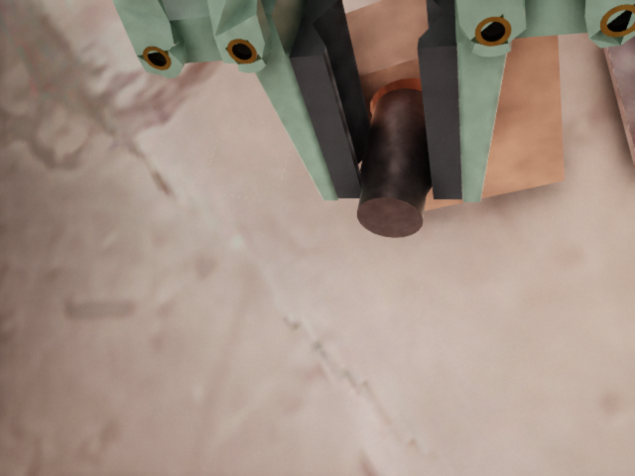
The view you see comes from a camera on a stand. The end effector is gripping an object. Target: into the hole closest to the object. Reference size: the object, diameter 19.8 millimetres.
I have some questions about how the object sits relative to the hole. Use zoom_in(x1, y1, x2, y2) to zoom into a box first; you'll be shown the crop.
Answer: zoom_in(290, 40, 510, 260)
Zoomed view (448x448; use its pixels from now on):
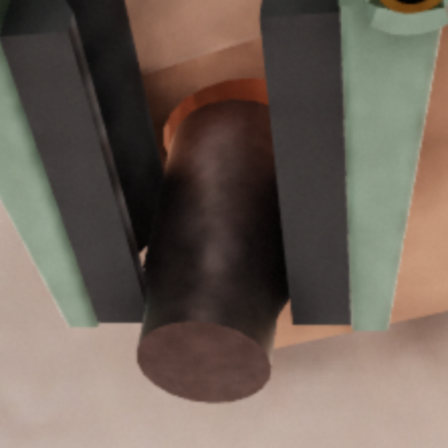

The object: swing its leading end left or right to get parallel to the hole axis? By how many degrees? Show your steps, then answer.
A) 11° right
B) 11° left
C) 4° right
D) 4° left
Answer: Leading end at [239, 154]
30 mm back along its center line: [211, 314]
If it were straight, that would be at [259, 331]
The difference has a component of 45.5 px left
At about 7.79 px/mm, that's 45.5 / 7.79 = 5.8 mm
Its back end leans asin(5.8 / 30) = 11° that way, so its leading end points right
So: B

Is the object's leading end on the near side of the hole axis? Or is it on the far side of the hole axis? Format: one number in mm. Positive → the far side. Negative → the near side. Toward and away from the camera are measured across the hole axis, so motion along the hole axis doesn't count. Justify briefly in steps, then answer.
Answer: Leading end at [239, 154], hole at [236, 131]
Gap along the axis ≈ 3.7 mm
Pushed straight in, it lands at [236, 134]
Its miss has a component of 2.6 px to the far side
Scale that way ≈ 4.63 px/mm
Offset = 2.6 / 4.63 = 0.6 mm
So: 0.6

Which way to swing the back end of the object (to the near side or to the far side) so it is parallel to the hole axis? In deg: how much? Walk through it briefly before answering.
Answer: If it were straight, the object would be seen about 50° from end-on
It's seen about 43° from end-on
Its back end leans 50 - 43 = 7° to the near side, so its leading end points to the far side
So: Far side, 7°
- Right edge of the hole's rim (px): [311, 119]
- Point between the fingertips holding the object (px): [227, 254]
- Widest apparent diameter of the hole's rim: 150 px
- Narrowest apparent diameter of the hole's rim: 99 px
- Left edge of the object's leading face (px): [170, 155]
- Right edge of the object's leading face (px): [310, 152]
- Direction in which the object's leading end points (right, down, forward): [0.21, -0.82, 0.54]
